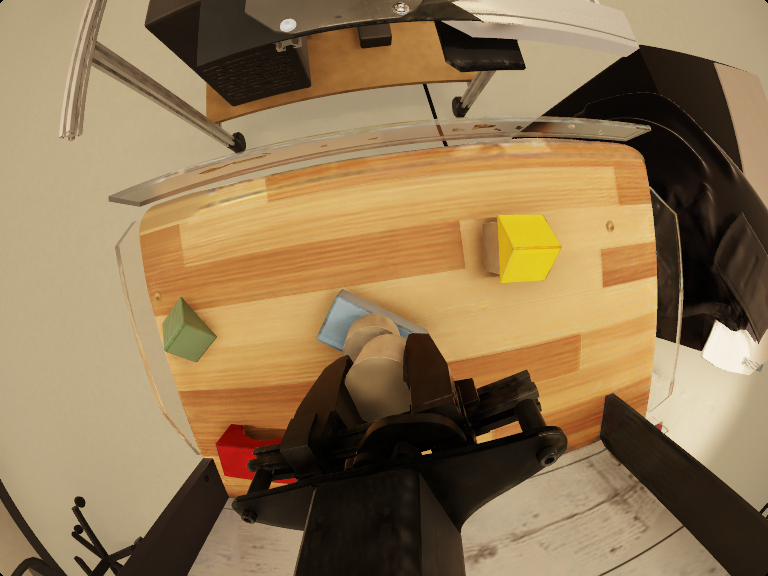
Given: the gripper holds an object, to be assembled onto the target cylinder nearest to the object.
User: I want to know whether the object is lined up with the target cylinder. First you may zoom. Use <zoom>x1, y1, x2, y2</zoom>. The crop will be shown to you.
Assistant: <zoom>300, 260, 480, 440</zoom>
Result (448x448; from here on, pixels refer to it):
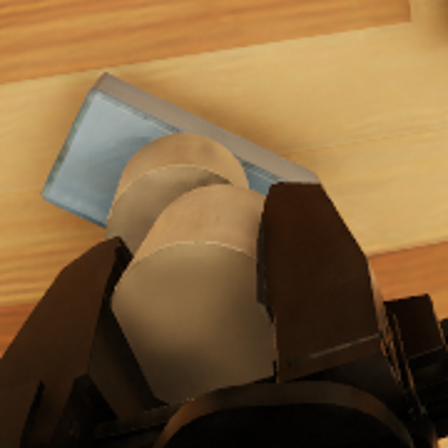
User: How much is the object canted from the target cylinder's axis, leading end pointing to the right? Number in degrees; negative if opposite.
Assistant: +9
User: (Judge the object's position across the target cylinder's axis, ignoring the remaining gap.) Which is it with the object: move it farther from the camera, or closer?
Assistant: Move it closer to the camera, 2.1 mm.
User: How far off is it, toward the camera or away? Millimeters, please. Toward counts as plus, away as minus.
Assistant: -2.1 mm
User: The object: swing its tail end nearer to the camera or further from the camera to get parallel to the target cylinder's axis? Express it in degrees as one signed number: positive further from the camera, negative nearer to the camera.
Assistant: -1
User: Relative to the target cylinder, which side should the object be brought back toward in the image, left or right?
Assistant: Left
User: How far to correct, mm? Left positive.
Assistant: 7.7 mm
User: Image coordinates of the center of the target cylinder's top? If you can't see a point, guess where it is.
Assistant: (182, 240)
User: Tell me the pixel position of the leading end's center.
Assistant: (225, 259)
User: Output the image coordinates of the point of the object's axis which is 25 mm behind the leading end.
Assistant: (206, 319)
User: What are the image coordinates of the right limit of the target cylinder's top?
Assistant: (260, 236)
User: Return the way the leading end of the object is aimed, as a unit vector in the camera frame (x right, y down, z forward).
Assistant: [0.14, -0.14, 0.98]
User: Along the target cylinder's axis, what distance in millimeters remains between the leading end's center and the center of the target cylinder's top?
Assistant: 5.6 mm
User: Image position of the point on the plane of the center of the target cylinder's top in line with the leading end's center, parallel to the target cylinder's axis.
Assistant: (224, 248)
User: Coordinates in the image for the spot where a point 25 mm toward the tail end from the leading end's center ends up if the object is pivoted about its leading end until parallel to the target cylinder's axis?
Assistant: (232, 317)
